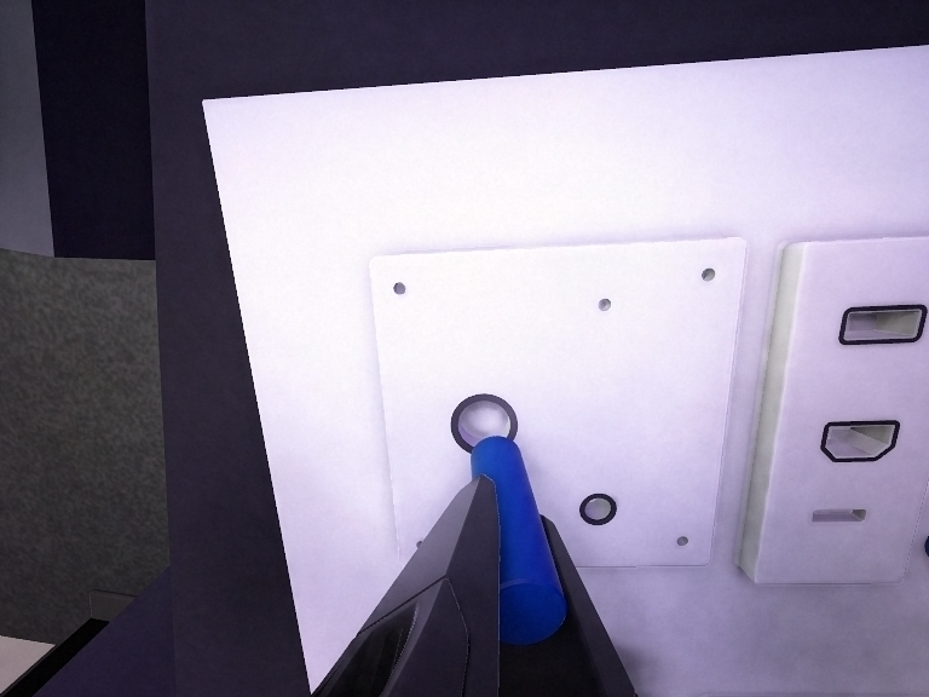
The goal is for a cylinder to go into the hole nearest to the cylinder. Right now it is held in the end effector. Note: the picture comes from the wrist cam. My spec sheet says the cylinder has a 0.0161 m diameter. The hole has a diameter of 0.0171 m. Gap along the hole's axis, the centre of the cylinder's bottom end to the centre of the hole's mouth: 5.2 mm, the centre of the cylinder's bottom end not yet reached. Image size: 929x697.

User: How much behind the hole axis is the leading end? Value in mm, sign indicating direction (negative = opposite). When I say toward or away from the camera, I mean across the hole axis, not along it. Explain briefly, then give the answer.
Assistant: Leading end at (495, 457), hole at (484, 425)
Gap along the axis ≈ 5.2 mm
Pushed straight in, it lands at (495, 449)
Its miss has a component of 24.3 px away from the viewer
Scale that way ≈ 2.81 px/mm
Offset = 24.3 / 2.81 = 8.6 mm
Final answer: 8.6
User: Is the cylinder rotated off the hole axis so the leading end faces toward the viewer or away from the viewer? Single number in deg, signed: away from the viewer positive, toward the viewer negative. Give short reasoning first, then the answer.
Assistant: Leading end at (495, 457)
30 mm back along its center line: (508, 532)
If it were straight, that would be at (501, 524)
The difference has a component of 8.6 px away from the viewer
At about 3.71 px/mm, that's 8.6 / 3.71 = 2.3 mm
Its back end leans asin(2.3 / 30) = 4° that way, so its leading end points toward the viewer
Final answer: -4
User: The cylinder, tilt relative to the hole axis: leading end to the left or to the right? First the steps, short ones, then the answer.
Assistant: Leading end at (495, 457)
30 mm back along its center line: (508, 532)
If it were straight, that would be at (501, 524)
The difference has a component of 6.6 px to the right
At about 4.29 px/mm, that's 6.6 / 4.29 = 1.5 mm
Its back end leans asin(1.5 / 30) = 3° that way, so its leading end points to the left
Final answer: Left
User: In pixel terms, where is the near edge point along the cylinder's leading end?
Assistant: (494, 435)
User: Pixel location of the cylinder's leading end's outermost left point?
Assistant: (470, 459)
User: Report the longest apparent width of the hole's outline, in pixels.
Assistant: 53 px
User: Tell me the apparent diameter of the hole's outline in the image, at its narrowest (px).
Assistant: 49 px
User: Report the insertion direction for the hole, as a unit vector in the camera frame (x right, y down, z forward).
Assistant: [0.04, -0.22, 0.98]
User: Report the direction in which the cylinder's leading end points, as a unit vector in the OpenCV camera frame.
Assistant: [-0.02, -0.29, 0.96]
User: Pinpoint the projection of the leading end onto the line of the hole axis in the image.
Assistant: (484, 432)
